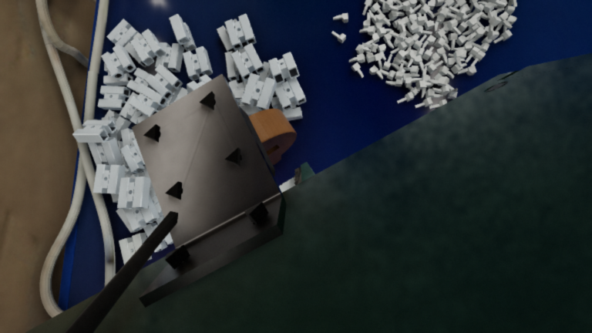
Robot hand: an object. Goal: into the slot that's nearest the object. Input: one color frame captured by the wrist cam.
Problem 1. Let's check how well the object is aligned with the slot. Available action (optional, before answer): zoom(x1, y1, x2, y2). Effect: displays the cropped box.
zoom(220, 120, 320, 220)
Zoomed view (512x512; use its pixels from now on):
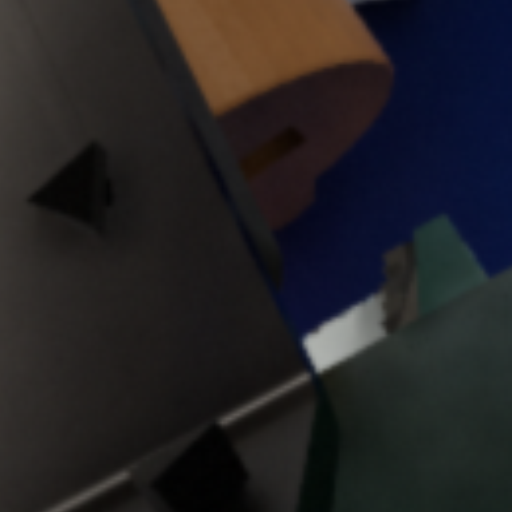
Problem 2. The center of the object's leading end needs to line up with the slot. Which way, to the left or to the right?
left
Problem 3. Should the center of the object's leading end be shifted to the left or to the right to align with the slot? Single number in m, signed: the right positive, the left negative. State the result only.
-0.002
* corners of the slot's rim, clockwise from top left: [141, 229], [291, 125], [307, 140], [164, 238]
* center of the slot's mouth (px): [226, 183]
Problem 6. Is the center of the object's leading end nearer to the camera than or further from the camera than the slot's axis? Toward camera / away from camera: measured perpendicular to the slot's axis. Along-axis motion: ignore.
nearer
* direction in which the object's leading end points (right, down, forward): [-0.45, -0.84, 0.31]
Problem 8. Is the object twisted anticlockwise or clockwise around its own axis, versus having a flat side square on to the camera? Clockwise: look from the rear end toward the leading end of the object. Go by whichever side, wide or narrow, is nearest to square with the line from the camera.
anticlockwise
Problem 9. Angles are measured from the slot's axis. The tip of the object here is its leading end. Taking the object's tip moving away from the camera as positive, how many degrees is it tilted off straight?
7°
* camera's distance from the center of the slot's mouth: 18.6 cm
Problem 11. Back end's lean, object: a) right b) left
b
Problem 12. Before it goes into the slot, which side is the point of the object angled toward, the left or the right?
It's angled toward the right.
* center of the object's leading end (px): [340, 324]
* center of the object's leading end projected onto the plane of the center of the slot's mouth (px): [236, 162]
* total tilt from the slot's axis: 9°
